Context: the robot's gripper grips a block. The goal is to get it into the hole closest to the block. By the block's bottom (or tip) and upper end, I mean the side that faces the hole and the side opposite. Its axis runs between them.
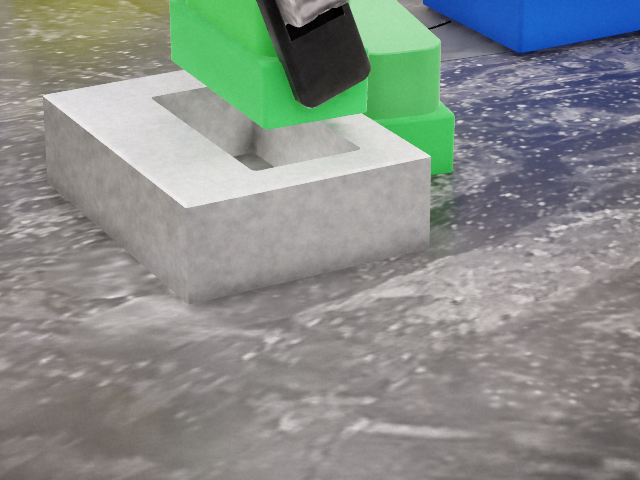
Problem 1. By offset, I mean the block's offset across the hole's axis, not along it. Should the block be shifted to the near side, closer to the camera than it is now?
Yes
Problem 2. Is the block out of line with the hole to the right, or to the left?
right
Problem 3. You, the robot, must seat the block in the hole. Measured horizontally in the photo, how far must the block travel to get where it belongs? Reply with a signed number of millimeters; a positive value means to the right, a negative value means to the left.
-3.9 mm
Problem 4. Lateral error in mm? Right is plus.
3.9 mm
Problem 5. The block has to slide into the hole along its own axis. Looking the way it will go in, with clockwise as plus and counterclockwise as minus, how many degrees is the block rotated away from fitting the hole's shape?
+1.6°
